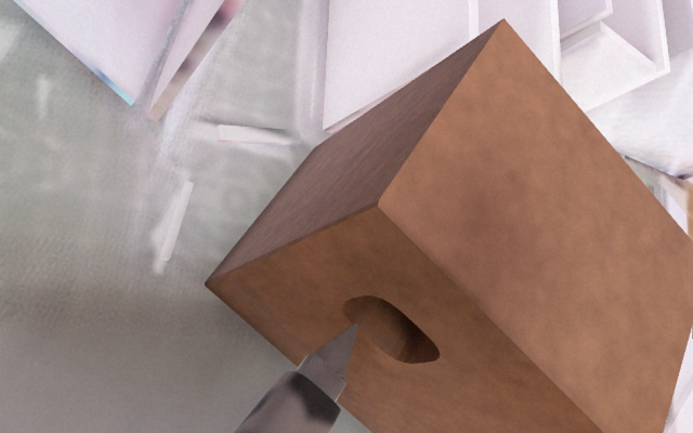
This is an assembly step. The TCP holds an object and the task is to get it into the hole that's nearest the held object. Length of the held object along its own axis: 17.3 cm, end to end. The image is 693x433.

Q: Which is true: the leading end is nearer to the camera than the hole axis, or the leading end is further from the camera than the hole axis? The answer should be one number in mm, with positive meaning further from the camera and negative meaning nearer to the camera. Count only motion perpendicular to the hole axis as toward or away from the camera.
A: +2.6
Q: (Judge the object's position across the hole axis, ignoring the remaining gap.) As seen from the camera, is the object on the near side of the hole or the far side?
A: far
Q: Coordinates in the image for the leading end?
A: x=356, y=323
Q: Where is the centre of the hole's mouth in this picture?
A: x=389, y=331
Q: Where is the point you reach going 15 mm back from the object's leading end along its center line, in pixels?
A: x=314, y=387
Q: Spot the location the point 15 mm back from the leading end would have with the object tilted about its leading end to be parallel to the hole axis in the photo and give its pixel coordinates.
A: x=316, y=388
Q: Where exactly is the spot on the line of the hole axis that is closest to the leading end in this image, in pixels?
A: x=386, y=335
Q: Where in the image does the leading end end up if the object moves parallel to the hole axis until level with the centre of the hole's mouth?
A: x=359, y=319
